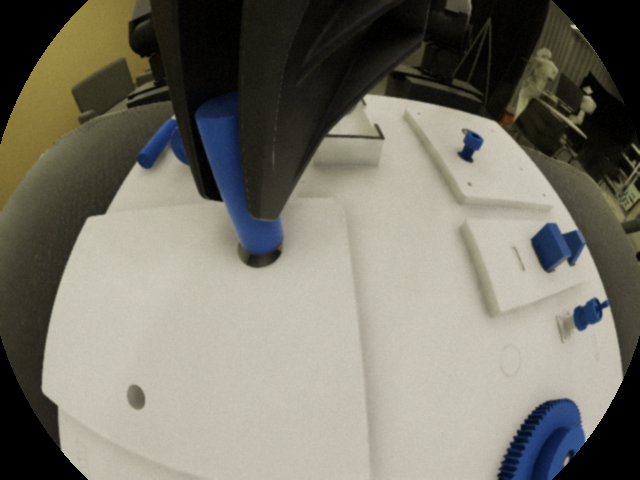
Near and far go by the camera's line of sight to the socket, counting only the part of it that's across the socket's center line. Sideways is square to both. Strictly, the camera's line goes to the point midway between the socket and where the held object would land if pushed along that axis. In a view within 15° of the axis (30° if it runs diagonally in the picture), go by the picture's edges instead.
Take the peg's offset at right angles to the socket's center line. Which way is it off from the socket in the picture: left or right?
Right

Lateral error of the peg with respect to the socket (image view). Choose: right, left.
Right

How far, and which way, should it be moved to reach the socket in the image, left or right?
1.9 mm left

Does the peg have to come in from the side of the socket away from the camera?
Yes

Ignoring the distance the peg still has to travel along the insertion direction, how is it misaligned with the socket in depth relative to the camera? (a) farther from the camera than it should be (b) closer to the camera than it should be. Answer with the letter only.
a
